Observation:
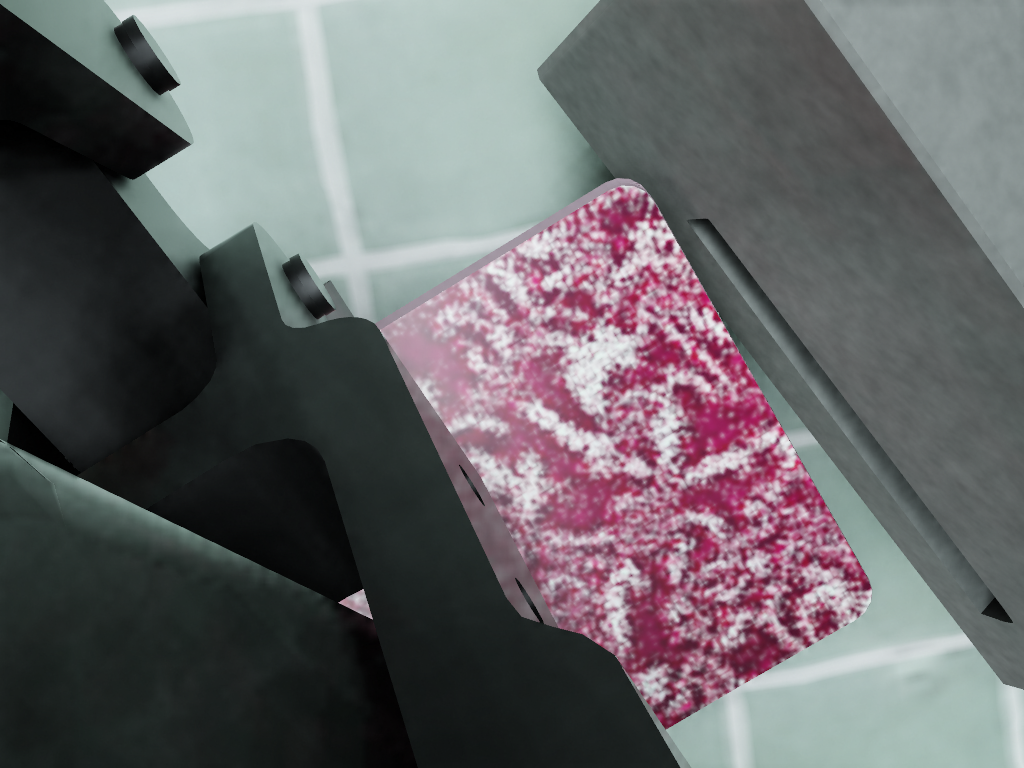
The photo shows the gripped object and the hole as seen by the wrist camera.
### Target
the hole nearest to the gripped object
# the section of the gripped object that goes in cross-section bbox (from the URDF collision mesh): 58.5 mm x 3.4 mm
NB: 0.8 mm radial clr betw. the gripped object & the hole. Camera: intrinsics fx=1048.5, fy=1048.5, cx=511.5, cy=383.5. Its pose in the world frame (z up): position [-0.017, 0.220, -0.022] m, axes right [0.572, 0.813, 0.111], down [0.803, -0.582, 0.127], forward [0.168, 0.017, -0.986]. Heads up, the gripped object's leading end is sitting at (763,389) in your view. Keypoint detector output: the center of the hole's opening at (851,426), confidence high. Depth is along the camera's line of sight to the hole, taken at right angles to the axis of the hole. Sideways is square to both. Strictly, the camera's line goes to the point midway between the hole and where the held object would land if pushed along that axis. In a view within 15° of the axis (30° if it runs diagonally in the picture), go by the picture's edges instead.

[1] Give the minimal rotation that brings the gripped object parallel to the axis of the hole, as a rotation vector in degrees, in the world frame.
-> [-17, 1, 7]

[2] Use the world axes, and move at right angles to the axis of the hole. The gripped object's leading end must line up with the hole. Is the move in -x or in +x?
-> +x

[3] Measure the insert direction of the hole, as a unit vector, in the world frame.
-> [-0.05, 0.96, -0.27]

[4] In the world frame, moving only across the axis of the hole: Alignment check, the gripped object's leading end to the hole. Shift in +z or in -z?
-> +z

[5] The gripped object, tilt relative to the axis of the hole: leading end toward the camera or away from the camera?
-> toward

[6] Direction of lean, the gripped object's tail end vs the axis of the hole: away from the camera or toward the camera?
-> away

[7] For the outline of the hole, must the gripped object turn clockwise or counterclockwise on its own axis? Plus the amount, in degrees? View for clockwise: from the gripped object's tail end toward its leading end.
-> counterclockwise, 2 deg

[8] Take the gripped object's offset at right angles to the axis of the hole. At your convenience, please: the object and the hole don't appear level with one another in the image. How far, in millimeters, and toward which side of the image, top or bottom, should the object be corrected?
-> Toward the bottom, 9.8 mm

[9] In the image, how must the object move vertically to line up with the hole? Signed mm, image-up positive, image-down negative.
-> -9.8 mm

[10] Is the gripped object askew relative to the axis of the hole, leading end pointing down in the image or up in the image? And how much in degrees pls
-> down, 13 deg

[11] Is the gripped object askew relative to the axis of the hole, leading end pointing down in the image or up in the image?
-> down
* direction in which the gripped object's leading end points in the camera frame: [0.85, -0.52, 0.00]
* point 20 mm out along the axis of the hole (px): (735,545)
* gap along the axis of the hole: 4.9 mm
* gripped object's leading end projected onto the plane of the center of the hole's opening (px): (791,362)
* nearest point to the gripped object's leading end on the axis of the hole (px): (824,454)
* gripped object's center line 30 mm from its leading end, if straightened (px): (576,571)
